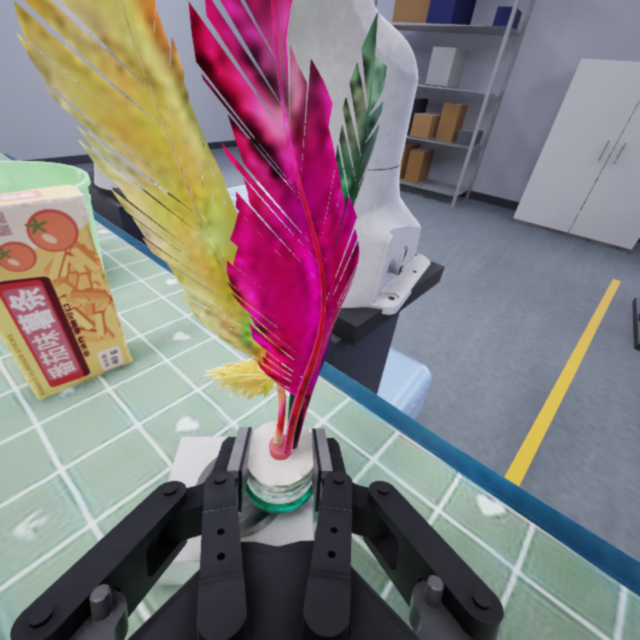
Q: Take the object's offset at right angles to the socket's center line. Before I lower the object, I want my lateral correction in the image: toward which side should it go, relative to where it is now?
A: The left.
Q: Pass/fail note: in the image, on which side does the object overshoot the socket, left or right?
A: Right
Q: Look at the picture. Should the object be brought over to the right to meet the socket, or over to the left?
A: left
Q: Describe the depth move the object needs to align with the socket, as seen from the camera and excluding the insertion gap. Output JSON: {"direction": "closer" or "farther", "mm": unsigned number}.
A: {"direction": "closer", "mm": 1}
